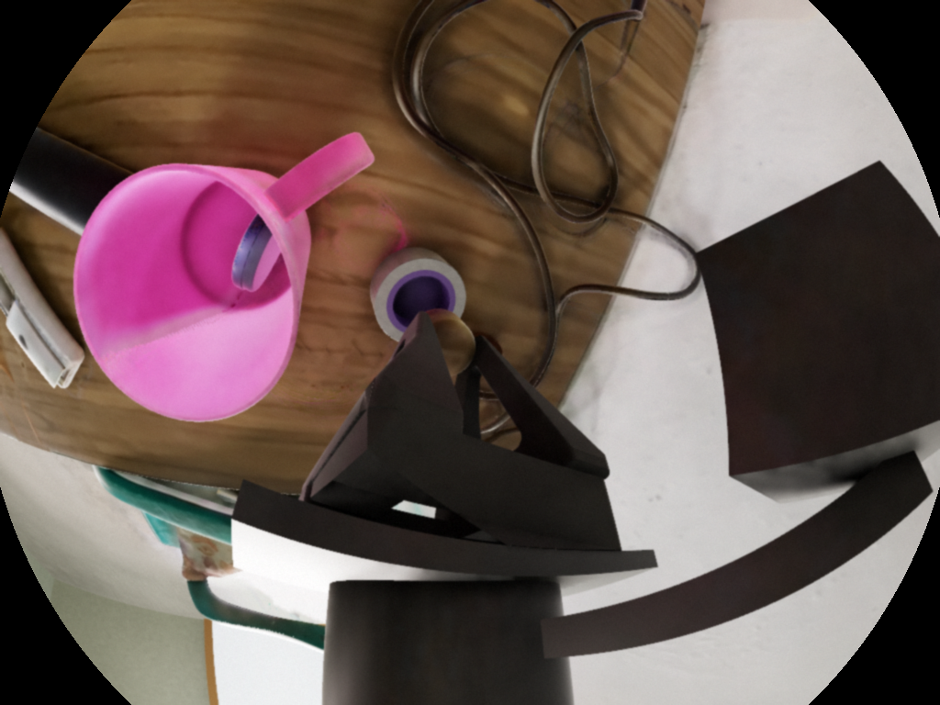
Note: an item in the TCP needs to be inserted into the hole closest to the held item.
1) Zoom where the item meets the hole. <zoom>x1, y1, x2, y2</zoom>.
<zoom>360, 220, 540, 400</zoom>
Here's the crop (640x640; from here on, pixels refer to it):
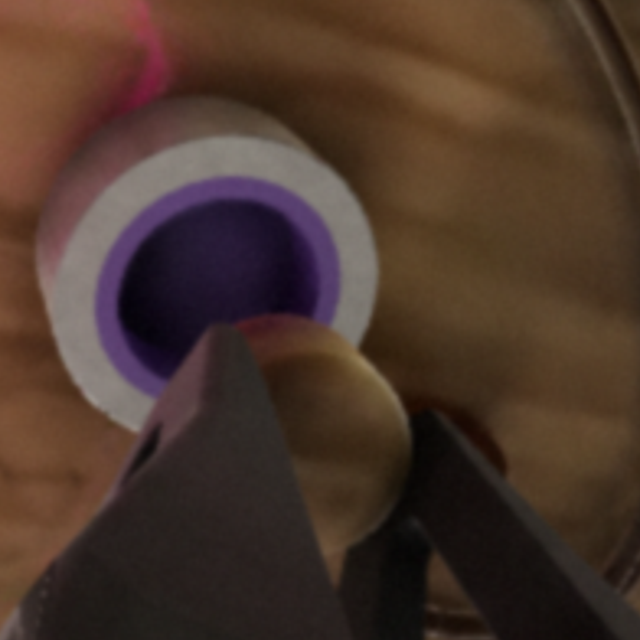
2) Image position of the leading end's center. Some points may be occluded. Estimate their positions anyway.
(270, 411)
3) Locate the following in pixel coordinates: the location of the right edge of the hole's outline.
(320, 280)
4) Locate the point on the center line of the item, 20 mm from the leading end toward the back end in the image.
(307, 462)
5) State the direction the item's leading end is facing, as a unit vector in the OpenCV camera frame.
[-0.30, -0.33, 0.90]
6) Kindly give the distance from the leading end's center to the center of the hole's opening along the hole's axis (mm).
33.4 mm
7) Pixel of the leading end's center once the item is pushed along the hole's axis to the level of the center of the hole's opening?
(210, 310)
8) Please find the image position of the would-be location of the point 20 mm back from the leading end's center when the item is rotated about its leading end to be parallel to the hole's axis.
(319, 492)
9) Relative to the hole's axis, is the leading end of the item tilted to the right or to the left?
Right
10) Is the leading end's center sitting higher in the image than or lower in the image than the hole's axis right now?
Lower
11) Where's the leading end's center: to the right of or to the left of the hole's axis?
Left
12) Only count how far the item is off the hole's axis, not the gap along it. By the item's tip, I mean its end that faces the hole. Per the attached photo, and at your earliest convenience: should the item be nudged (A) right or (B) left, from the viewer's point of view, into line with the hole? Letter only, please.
A
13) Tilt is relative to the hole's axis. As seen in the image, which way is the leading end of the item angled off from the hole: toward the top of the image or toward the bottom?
bottom
